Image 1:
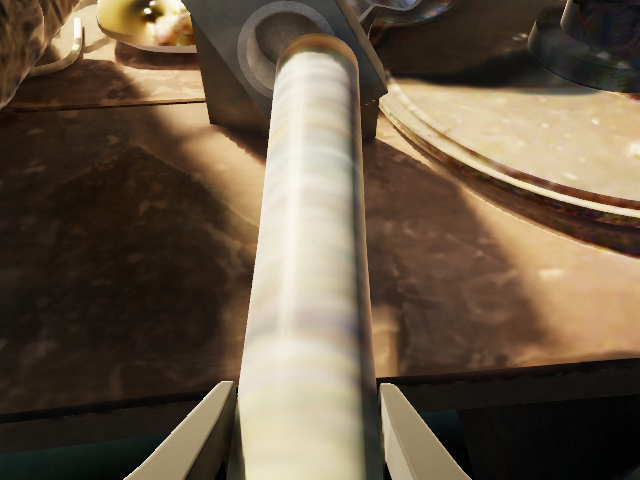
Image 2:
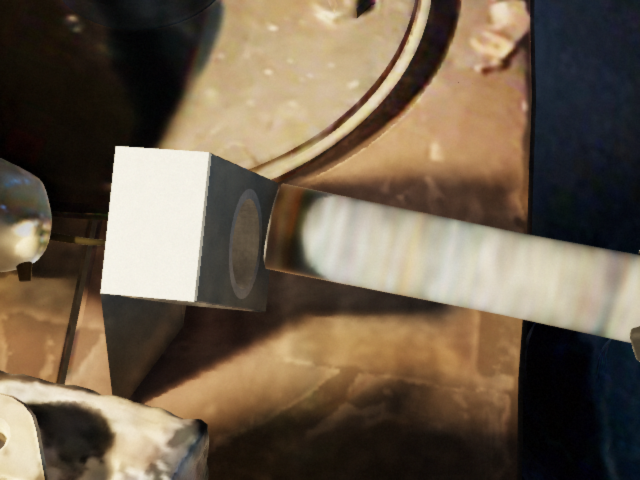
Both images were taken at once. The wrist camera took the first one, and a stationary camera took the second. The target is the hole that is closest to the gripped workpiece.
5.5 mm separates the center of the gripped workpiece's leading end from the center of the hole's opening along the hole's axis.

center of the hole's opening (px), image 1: [287, 54]
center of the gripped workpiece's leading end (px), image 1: [317, 69]
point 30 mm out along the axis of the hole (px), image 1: [281, 87]
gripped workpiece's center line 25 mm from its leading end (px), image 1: [316, 114]
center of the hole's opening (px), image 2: [246, 243]
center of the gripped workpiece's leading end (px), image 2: [272, 225]
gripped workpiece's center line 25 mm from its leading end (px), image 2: [347, 240]
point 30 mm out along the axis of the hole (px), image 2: [337, 251]
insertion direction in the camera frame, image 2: [-0.97, -0.08, 0.25]
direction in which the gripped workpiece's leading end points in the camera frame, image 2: [-0.98, -0.20, 0.07]
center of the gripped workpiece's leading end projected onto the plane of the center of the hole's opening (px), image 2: [255, 224]
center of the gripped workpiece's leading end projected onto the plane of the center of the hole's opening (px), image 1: [317, 64]
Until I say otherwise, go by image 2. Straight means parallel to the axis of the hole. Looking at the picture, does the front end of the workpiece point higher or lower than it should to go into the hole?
higher
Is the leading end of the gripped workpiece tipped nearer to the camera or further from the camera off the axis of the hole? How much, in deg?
10° nearer
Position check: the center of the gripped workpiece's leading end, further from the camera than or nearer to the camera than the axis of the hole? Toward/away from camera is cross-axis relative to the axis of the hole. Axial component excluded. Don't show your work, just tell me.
further
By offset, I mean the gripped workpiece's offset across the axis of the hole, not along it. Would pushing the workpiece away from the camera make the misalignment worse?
Yes
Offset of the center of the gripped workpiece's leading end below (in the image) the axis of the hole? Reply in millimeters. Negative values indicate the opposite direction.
-6.5
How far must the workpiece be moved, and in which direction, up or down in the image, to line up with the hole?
6.5 mm down
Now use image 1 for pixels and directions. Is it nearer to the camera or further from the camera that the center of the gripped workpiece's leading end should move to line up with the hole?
nearer
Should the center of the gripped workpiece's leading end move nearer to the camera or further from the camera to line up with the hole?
nearer
